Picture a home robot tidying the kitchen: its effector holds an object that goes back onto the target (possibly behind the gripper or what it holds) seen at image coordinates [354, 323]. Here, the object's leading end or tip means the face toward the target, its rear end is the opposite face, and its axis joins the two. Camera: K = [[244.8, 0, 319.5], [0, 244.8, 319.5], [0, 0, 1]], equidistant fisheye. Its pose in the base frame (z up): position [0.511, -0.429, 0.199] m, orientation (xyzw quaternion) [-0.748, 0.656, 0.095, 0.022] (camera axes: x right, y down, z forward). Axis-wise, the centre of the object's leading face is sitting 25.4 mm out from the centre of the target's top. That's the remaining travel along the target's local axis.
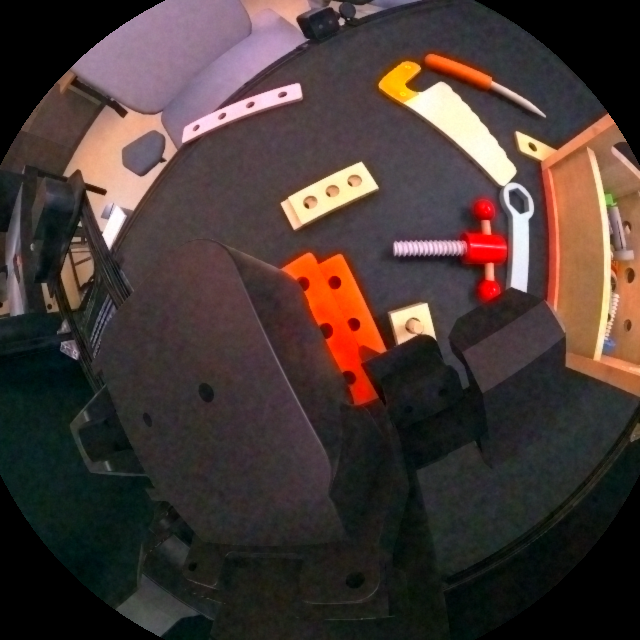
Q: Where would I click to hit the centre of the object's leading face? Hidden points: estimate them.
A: [327, 331]

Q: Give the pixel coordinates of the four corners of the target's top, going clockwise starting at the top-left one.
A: [307, 268], [342, 251], [398, 378], [363, 392]

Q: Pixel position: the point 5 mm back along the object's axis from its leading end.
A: [326, 331]

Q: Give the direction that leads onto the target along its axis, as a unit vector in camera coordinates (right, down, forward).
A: [0.17, -0.09, 0.98]

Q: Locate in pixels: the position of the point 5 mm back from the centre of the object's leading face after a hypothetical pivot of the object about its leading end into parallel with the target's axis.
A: [326, 332]

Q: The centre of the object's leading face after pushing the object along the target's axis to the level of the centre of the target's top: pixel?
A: [332, 327]

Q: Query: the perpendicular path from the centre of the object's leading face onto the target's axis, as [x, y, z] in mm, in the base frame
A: [5.1, -17.0, 0.0]

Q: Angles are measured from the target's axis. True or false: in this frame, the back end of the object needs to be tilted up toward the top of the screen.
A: False

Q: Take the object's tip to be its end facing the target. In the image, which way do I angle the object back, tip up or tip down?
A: Tip up

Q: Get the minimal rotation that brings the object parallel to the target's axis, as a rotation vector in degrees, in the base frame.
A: [5, -5, 0]

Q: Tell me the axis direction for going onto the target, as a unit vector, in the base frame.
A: [0.00, 0.00, -1.00]

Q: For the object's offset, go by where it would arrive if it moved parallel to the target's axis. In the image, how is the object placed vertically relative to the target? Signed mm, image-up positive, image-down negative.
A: -3 mm

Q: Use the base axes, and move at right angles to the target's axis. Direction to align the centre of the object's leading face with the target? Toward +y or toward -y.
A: -y

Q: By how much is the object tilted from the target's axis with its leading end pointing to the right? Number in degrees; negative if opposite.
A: 4

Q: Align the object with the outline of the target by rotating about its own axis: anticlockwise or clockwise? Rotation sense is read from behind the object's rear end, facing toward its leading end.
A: clockwise

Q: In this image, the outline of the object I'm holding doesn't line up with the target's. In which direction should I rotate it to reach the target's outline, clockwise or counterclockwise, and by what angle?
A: Clockwise, 2°.
